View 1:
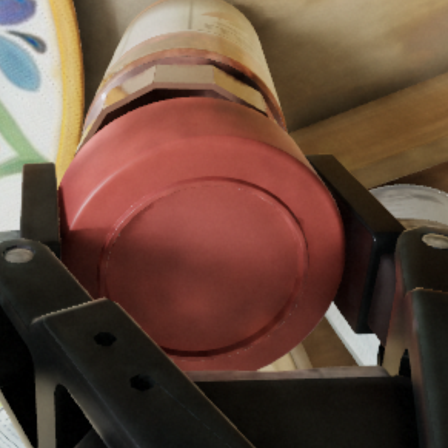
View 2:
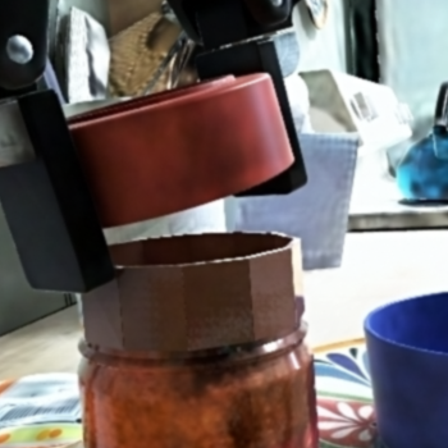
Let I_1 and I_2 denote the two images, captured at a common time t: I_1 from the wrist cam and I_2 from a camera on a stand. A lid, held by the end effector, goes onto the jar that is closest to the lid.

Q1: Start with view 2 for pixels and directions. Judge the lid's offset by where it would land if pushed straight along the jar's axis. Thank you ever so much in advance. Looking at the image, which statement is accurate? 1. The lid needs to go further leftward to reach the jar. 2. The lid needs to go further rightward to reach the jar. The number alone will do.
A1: 2

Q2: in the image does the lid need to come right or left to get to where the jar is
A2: right

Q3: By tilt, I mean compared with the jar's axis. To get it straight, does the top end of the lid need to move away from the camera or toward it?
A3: Away

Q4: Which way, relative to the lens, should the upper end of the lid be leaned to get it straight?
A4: Away from the lens

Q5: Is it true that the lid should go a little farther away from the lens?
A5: No

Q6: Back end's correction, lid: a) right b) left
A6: a

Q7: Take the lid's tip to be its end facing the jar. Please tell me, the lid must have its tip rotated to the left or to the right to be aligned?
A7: To the left.

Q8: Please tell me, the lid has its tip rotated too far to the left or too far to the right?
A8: Too far to the right.
